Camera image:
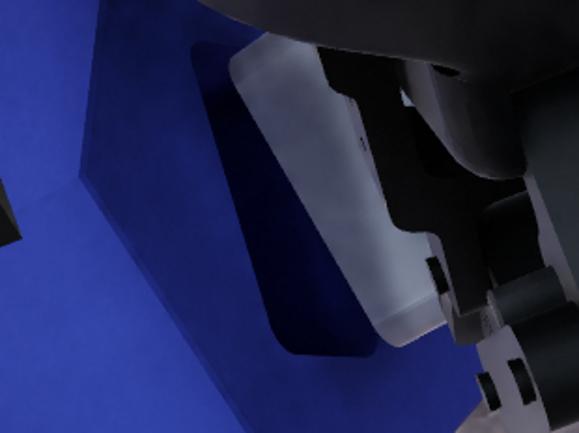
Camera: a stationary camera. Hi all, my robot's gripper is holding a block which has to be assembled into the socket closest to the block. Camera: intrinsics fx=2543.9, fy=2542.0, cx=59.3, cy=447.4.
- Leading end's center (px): (345, 189)
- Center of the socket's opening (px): (284, 199)
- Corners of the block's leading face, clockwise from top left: (219, 59), (305, 34), (465, 312), (388, 353)
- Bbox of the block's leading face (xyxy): [219, 34, 465, 353]
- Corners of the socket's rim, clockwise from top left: (183, 36), (290, 57), (383, 358), (278, 354)
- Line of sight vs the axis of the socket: 60 degrees
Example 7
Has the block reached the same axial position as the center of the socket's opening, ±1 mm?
No
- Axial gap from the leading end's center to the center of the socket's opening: 9 mm
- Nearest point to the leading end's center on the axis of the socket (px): (330, 176)
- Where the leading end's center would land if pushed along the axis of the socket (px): (300, 212)
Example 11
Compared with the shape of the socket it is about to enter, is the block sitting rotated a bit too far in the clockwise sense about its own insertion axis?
No
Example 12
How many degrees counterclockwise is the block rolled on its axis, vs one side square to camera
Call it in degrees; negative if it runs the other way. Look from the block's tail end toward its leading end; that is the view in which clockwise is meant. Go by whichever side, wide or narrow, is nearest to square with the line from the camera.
-5
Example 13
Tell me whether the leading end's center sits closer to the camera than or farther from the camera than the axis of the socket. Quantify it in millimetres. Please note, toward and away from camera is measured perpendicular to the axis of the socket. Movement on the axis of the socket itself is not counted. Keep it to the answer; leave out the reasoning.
3 mm farther
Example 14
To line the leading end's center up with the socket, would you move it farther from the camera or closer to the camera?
Closer
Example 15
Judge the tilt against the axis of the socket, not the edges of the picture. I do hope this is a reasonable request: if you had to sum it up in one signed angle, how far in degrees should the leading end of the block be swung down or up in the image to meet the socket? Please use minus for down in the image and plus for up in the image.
+5°
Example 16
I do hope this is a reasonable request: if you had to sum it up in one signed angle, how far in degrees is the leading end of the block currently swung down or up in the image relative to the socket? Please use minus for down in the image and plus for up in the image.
-5°
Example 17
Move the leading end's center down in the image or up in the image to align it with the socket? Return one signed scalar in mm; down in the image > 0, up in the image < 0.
-3
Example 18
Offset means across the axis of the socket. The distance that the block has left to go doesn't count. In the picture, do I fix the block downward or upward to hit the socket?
Fix it upward in the picture.
